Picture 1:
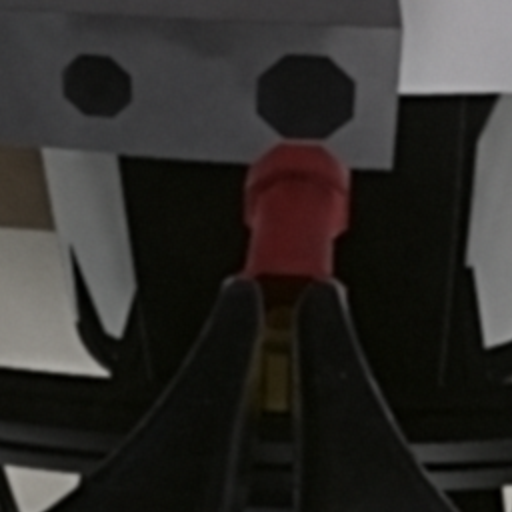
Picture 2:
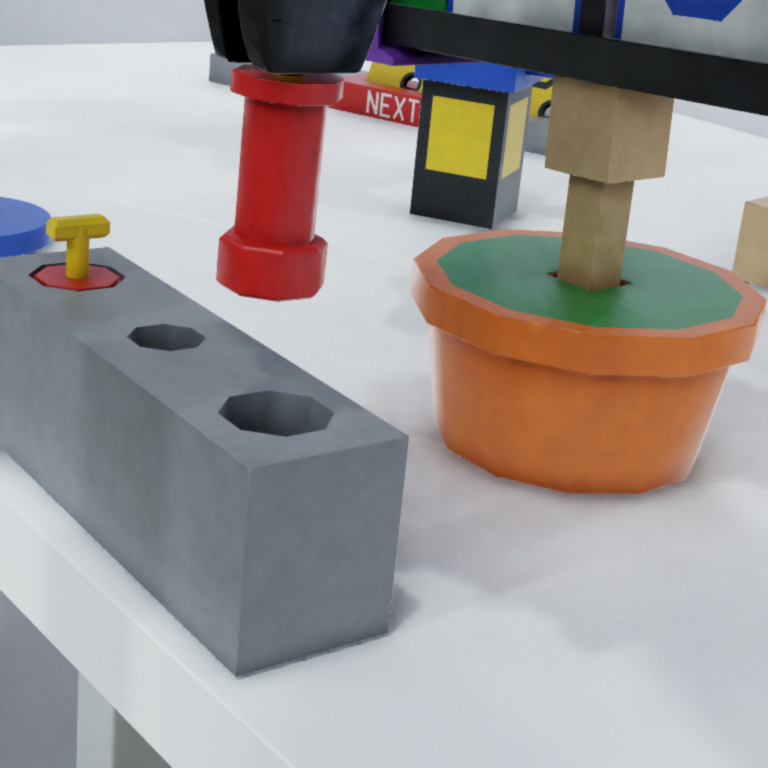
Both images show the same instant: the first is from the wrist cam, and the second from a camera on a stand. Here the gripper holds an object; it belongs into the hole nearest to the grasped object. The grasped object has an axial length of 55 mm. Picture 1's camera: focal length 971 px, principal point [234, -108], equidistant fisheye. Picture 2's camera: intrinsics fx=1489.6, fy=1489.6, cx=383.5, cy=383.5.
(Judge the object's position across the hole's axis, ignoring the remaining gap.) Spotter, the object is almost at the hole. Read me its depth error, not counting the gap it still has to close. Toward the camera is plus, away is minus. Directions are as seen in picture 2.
+2 mm

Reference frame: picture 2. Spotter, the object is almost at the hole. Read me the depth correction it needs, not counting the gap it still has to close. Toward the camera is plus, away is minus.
-2 mm

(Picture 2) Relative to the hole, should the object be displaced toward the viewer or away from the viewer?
Away from the viewer

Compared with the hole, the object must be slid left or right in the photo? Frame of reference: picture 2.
Right

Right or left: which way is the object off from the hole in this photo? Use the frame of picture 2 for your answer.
It's off to the left.

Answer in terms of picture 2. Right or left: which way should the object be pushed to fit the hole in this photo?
It should be pushed to the right.
